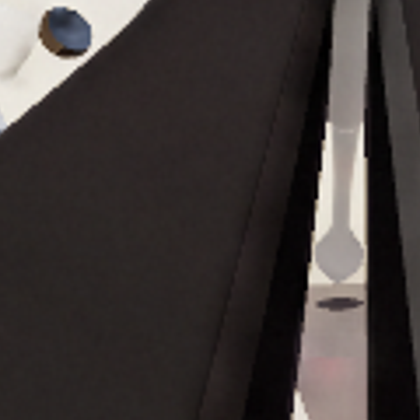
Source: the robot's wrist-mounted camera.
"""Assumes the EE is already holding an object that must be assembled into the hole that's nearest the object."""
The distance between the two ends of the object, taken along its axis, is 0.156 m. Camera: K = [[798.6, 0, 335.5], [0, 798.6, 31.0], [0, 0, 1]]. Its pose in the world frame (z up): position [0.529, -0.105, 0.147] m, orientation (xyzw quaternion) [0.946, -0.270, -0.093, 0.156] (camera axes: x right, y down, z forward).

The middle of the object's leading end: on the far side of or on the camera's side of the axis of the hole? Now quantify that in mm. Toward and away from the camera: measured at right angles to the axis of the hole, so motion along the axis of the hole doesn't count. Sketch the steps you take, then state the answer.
Leading end at (337, 283), hole at (339, 303)
Gap along the axis ≈ 3.2 mm
Pushed straight in, it lands at (340, 294)
Its miss has a component of 9.1 px away from the camera
Scale that way ≈ 5.48 px/mm
Offset = 9.1 / 5.48 = 1.7 mm
Answer: 1.7 mm to the far side
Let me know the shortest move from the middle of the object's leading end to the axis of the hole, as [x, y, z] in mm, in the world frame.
[-0.4, -0.5, 1.6]
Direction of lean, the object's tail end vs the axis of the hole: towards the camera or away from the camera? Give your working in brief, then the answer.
If it were straight, the object would be seen about 33° from end-on
It's seen about 22° from end-on
Its tail end leans 33 - 22 = 11° towards the camera, so its leading end points away from the camera
Answer: towards
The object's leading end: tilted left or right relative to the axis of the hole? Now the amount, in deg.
7° left
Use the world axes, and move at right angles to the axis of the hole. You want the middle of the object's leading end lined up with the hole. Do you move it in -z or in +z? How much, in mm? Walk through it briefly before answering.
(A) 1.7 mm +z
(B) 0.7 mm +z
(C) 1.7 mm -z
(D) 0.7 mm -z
Move right ≈ -0.6 mm, along [0.91, -0.34, -0.25]
Move away from the camera ≈ -1.7 mm, along [-0.09, 0.42, -0.90]
z: -0.6 × -0.25 + -1.7 × -0.9 = 1.7 mm
Answer: A
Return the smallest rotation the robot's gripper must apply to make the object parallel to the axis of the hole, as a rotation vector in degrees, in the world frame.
[-10, 1, 9]
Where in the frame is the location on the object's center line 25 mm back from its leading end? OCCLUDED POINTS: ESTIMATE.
(341, 211)
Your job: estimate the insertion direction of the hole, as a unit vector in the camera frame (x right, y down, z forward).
[0.14, 0.75, 0.64]
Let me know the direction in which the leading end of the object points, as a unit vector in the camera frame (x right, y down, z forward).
[-0.02, 0.64, 0.77]
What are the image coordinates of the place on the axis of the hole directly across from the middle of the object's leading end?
(336, 293)
